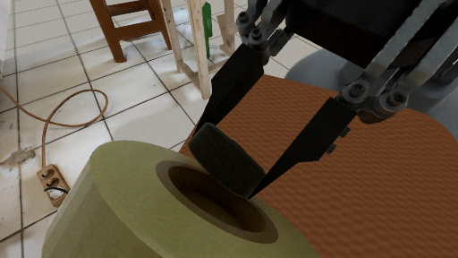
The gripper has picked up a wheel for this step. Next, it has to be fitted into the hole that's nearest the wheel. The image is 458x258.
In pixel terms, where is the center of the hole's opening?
[217, 193]
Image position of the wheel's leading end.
[214, 172]
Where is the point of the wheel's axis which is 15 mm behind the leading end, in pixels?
[233, 150]
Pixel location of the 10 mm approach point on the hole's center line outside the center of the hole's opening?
[229, 172]
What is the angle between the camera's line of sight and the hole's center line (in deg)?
74°
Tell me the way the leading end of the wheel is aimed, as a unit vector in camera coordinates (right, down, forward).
[-0.66, 0.74, -0.07]
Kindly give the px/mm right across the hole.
2.4
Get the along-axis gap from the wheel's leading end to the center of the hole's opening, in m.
0.0035 m
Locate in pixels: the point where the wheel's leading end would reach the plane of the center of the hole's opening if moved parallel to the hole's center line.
[211, 178]
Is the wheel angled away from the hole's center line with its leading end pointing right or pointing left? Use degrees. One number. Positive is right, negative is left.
-12
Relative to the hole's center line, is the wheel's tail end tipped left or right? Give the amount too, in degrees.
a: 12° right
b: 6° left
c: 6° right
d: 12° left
a
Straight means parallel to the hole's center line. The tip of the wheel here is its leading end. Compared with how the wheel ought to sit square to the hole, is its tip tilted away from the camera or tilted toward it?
Toward it
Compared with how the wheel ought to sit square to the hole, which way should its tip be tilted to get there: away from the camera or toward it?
Away from the camera
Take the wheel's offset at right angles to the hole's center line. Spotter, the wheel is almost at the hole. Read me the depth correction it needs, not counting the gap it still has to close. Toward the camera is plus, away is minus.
+17.1 mm
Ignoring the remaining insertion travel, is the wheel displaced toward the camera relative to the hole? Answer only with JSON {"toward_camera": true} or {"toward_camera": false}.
{"toward_camera": false}
